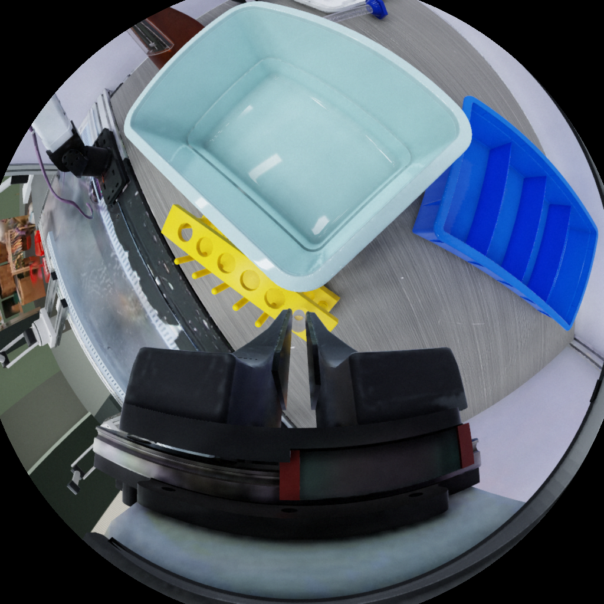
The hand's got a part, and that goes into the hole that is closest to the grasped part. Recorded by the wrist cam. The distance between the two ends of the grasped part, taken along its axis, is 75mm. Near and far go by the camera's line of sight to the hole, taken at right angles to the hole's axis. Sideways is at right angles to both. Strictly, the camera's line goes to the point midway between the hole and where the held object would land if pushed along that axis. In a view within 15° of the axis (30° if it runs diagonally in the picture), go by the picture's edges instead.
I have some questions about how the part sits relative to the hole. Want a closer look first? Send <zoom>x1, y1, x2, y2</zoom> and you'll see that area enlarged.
<zoom>250, 290, 350, 390</zoom>
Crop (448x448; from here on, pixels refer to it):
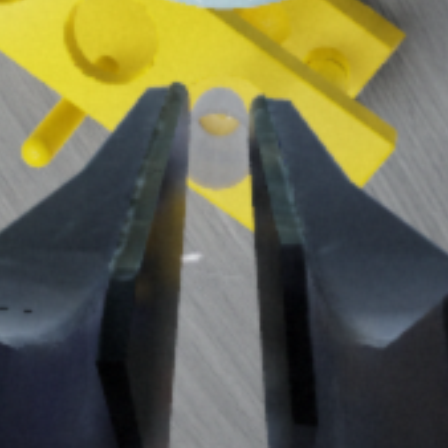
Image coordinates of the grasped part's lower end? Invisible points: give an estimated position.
(220, 111)
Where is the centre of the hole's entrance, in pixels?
(224, 120)
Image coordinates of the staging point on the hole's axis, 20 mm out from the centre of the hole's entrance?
(209, 155)
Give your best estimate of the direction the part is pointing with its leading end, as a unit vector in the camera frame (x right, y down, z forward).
[-0.01, -0.02, 1.00]
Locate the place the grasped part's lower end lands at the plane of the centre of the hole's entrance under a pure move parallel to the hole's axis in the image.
(223, 103)
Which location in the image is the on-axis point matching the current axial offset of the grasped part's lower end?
(221, 129)
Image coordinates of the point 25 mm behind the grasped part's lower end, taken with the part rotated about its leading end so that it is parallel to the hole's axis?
(199, 157)
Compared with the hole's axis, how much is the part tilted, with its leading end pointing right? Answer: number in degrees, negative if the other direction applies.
-2
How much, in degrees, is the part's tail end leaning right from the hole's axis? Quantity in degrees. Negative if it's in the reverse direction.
+2
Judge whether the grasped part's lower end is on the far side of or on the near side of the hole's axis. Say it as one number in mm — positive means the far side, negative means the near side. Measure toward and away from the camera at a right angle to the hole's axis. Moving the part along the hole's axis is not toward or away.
-3.9
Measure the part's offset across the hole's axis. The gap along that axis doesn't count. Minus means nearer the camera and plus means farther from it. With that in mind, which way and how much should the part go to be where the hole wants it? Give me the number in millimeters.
+3.9 mm
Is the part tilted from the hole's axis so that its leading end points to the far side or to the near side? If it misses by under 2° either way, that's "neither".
far side
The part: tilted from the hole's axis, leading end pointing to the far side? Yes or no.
yes
